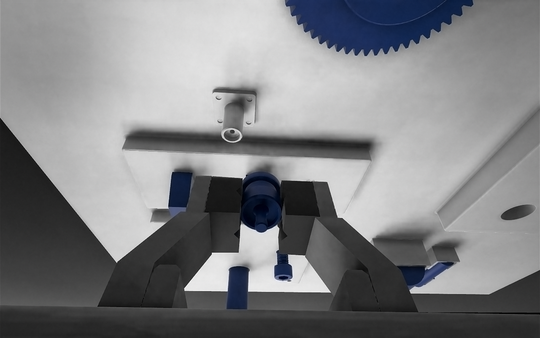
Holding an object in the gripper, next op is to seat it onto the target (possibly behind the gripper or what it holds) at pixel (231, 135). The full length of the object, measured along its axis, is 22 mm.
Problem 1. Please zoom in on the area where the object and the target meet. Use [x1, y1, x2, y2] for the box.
[160, 90, 390, 320]
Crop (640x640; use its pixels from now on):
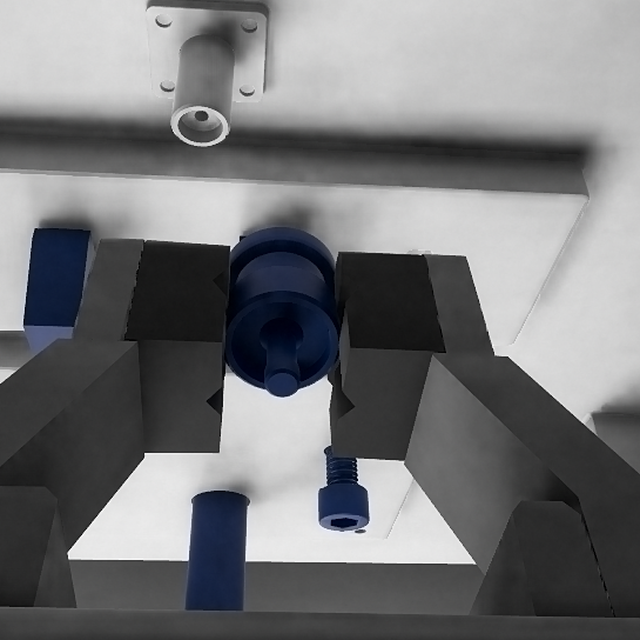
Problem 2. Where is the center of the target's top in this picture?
(200, 126)
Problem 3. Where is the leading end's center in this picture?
(280, 276)
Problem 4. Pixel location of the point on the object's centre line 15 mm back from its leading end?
(281, 344)
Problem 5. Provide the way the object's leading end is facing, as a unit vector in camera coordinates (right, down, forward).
[-0.04, -0.44, 0.90]
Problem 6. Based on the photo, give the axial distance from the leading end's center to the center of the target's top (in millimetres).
22.4
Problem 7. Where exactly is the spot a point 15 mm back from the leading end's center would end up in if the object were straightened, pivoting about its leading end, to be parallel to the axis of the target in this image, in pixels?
(279, 383)
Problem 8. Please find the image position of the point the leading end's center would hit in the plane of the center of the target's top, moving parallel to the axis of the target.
(281, 149)
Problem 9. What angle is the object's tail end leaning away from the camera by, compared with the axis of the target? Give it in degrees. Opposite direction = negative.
-24
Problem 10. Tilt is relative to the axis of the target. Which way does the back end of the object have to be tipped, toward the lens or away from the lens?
Away from the lens
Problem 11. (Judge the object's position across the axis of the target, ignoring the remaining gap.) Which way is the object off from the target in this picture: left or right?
right
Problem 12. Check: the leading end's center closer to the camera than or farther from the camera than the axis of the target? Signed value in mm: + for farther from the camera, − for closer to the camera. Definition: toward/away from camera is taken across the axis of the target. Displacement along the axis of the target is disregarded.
3.6
